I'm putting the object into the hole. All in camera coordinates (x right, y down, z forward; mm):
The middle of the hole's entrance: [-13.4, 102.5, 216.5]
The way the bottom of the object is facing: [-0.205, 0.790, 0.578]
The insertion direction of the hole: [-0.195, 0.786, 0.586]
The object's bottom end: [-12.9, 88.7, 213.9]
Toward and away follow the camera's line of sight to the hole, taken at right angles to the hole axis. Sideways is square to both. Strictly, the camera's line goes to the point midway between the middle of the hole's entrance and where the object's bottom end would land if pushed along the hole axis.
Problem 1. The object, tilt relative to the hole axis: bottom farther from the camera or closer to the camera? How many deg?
Closer, 1°
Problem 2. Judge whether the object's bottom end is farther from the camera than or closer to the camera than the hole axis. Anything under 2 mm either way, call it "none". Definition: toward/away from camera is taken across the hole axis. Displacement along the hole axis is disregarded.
Farther
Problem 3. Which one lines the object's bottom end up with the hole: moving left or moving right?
Right
